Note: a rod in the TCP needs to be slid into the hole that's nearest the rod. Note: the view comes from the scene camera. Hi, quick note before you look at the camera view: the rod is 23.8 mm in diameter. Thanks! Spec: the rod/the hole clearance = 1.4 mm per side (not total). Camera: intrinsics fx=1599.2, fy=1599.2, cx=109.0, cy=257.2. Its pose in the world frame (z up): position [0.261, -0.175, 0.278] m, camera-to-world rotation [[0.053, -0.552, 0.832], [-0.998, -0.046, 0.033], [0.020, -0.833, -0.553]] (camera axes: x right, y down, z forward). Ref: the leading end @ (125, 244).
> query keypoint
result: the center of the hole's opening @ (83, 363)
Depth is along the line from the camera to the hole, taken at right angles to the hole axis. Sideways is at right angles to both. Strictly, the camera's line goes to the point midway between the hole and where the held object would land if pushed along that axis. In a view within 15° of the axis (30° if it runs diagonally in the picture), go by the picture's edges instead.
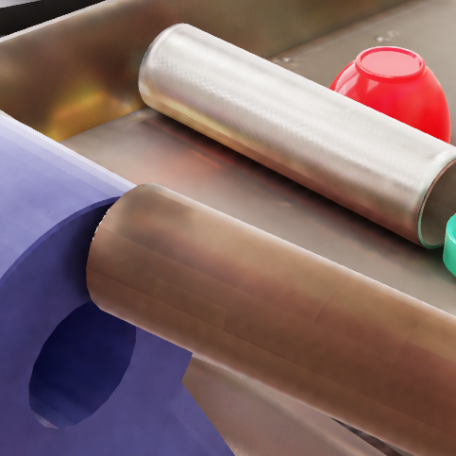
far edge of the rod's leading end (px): (156, 266)
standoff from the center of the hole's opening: 3.2 mm
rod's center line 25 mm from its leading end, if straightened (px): (231, 306)
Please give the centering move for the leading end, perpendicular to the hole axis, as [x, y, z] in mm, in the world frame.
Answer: [-4.9, 4.5, -24.4]
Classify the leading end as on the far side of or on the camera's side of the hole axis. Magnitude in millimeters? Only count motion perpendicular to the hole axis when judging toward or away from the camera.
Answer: camera's side, 12.6 mm
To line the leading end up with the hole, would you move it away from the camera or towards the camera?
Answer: away
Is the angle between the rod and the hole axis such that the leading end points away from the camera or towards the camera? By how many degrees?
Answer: towards, 1°
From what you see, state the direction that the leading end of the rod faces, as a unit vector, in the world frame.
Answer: [0.63, 0.78, -0.04]
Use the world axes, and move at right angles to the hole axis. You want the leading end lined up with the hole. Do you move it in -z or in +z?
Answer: -z
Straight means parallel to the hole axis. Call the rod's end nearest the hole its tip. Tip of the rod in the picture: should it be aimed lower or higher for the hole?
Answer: higher
